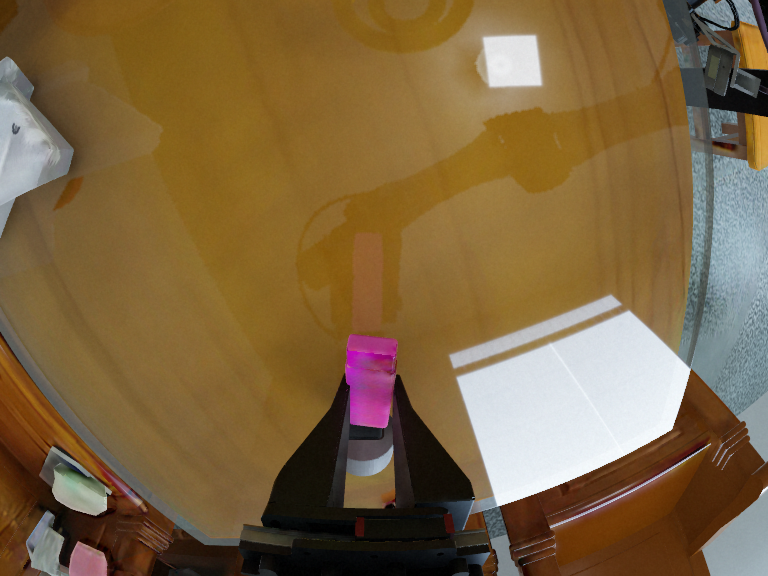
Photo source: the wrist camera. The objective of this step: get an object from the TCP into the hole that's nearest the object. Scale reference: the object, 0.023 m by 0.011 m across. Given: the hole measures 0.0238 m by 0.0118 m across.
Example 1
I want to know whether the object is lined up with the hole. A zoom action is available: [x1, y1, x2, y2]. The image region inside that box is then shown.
[280, 310, 450, 480]
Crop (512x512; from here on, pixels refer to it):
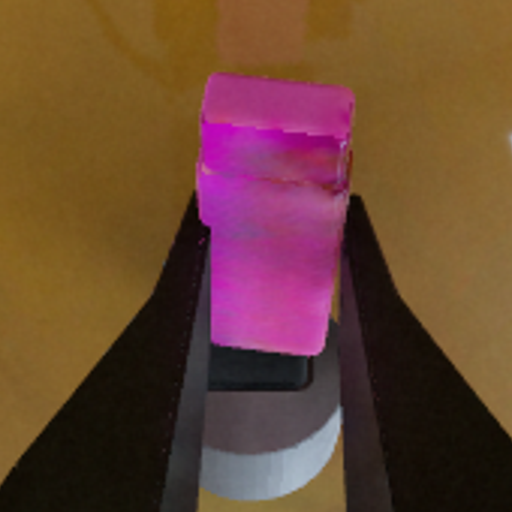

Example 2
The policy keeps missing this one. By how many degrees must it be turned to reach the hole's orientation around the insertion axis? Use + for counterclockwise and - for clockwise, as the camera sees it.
7.6°

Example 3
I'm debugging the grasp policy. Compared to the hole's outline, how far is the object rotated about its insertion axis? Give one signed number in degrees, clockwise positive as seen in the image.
7.6°

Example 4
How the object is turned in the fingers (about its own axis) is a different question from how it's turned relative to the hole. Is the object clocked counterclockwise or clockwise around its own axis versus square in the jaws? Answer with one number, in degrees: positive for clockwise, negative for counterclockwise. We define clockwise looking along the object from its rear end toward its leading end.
+6.3

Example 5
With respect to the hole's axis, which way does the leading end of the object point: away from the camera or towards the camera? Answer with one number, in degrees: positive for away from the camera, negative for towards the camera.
+2.5

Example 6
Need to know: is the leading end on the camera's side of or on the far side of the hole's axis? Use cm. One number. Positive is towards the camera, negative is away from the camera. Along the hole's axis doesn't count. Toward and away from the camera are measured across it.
-0.18

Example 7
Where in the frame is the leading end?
(266, 330)

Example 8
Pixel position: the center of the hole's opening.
(249, 362)

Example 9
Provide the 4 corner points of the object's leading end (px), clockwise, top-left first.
(214, 300), (325, 313), (320, 360), (207, 346)

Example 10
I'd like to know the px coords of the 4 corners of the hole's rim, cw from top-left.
(191, 336), (306, 337), (307, 388), (190, 387)

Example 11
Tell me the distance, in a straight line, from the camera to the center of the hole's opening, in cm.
22.7 cm

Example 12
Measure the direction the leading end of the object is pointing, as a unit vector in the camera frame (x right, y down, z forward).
[-0.06, 0.70, 0.71]

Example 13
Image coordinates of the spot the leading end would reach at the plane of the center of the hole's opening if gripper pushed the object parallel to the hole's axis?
(266, 355)
